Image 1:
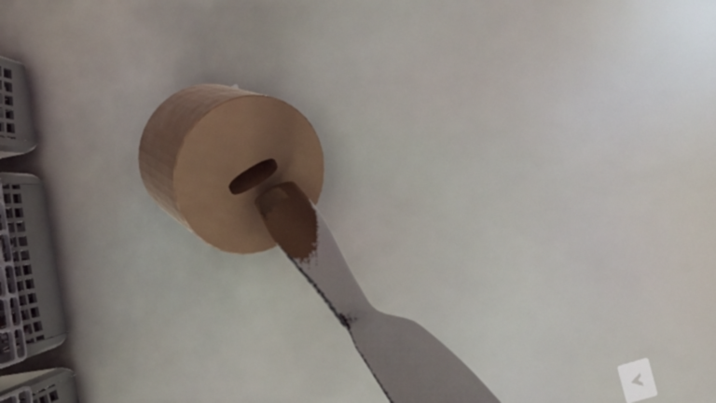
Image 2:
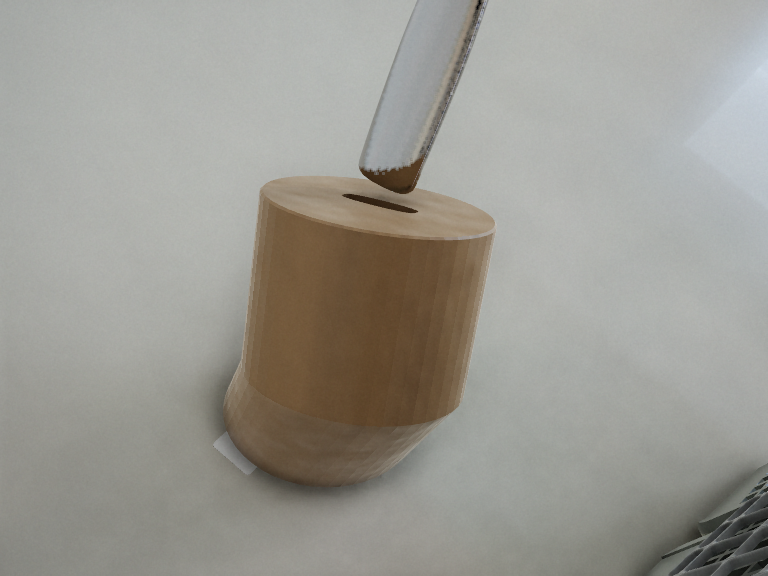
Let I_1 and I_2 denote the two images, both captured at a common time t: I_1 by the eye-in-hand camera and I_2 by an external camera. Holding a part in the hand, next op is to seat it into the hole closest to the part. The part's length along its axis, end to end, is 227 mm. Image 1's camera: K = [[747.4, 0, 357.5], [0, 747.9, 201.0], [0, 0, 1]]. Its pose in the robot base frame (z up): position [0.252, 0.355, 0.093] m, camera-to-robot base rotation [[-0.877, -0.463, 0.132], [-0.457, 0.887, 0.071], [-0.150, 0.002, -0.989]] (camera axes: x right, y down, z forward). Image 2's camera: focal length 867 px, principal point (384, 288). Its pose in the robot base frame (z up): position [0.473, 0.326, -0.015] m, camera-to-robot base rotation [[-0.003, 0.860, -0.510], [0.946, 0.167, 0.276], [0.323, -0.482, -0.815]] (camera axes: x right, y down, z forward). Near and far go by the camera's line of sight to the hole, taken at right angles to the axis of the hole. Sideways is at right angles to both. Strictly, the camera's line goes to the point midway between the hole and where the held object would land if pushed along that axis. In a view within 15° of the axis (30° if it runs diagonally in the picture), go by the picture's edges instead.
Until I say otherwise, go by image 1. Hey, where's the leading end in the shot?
(273, 192)

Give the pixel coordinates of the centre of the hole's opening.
(253, 176)

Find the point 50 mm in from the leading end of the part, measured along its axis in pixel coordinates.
(303, 235)

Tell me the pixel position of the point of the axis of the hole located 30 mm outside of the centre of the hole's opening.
(285, 191)

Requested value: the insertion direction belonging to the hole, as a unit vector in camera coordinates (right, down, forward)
[-0.51, -0.22, 0.83]

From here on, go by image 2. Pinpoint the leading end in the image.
(382, 184)

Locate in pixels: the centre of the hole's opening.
(379, 203)

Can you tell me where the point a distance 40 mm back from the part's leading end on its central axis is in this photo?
(434, 48)

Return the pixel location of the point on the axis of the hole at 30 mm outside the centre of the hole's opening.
(396, 92)

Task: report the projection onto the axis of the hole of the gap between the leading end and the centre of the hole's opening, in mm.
3.5 mm

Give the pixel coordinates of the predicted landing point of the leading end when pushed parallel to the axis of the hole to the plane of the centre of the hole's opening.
(381, 196)

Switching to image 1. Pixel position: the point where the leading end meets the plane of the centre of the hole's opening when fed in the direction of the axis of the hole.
(270, 190)

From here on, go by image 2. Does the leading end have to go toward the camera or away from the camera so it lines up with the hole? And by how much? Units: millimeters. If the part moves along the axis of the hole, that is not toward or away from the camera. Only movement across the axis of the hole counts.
toward, 9.6 mm

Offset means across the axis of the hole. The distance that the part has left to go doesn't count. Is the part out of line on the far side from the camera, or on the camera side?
On the far side from the camera, 9.6 mm.

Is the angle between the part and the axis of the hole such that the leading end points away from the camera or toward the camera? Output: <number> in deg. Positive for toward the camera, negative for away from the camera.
-7

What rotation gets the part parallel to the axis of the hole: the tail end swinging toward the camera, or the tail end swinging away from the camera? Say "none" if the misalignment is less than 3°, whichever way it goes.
away

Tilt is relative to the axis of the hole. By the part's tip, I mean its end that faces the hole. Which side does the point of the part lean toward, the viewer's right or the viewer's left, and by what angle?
The viewer's left, 11°

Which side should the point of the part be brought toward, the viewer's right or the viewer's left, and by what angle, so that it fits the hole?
The viewer's right, 11°

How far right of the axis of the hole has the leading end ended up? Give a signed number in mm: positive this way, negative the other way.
0.1

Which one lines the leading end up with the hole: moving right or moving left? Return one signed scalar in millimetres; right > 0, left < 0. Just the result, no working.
-0.1

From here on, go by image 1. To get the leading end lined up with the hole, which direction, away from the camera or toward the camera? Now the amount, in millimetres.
toward, 9.4 mm

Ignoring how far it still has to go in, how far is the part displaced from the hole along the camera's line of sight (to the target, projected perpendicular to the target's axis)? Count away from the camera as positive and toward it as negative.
+9.4 mm
